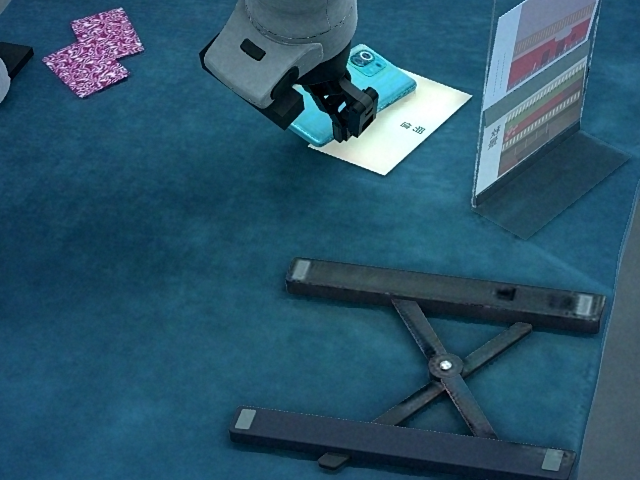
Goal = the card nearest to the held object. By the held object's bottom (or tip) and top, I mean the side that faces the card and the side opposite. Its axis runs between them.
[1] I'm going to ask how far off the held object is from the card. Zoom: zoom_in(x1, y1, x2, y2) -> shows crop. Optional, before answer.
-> zoom_in(110, 0, 500, 390)
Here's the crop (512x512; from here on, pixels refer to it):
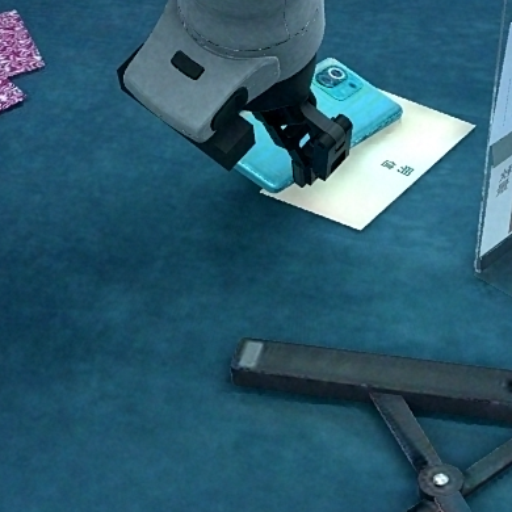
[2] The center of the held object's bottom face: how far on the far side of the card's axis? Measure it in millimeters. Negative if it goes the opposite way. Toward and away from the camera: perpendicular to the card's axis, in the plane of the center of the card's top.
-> 2
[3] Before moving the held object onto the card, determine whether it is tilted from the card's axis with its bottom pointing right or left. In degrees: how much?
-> Left, 21°
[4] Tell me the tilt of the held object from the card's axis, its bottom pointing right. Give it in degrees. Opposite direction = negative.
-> -21
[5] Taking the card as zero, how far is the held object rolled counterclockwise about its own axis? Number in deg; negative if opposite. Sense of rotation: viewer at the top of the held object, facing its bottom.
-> -1
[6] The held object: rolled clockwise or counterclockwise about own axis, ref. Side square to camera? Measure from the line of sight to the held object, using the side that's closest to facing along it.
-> Clockwise
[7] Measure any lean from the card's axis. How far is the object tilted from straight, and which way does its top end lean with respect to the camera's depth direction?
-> 3 degrees, top end toward the camera
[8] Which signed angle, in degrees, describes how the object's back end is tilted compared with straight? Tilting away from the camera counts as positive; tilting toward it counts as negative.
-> -3°
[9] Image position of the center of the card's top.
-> (366,156)
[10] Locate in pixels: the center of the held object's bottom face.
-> (304,129)
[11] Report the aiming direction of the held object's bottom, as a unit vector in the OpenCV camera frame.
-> [-0.28, 0.69, 0.67]
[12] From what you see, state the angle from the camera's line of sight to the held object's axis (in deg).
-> 53°
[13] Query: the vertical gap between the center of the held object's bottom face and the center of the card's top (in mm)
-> 27 mm
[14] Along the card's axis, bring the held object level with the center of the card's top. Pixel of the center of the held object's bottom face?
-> (307,159)
